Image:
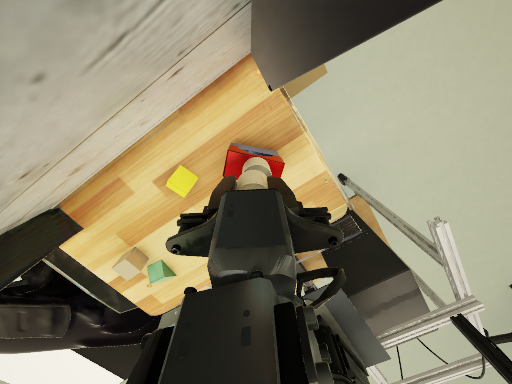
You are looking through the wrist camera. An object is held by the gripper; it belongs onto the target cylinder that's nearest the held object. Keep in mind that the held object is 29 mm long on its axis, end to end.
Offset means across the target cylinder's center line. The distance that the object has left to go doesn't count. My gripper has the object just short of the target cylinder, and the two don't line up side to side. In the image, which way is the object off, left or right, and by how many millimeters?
Left, 3.8 mm
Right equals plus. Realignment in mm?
3.8 mm
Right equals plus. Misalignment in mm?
-3.8 mm
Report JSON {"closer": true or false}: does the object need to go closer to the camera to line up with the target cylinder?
{"closer": true}
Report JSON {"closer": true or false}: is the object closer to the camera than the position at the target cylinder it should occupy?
{"closer": false}
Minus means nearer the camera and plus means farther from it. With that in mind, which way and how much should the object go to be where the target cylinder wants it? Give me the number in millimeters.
-1.7 mm
